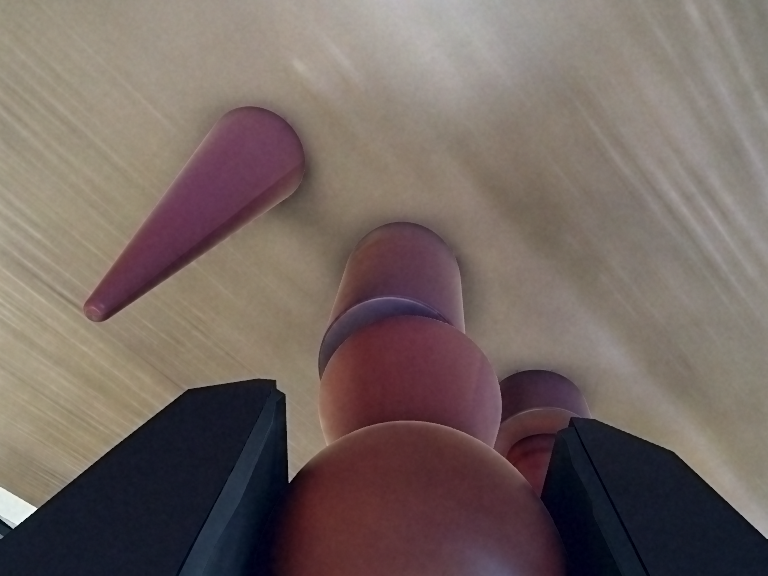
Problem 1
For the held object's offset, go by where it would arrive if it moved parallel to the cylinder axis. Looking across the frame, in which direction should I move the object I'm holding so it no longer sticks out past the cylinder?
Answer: To the left.
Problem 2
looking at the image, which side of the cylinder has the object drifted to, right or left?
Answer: right
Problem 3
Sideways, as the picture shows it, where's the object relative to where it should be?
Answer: Too far right
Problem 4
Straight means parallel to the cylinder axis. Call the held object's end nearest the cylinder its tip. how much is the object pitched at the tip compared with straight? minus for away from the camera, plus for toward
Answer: -25°
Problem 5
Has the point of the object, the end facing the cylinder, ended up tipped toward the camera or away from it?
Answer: Away from it
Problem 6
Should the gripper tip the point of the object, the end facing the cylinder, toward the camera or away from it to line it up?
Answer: Toward the camera
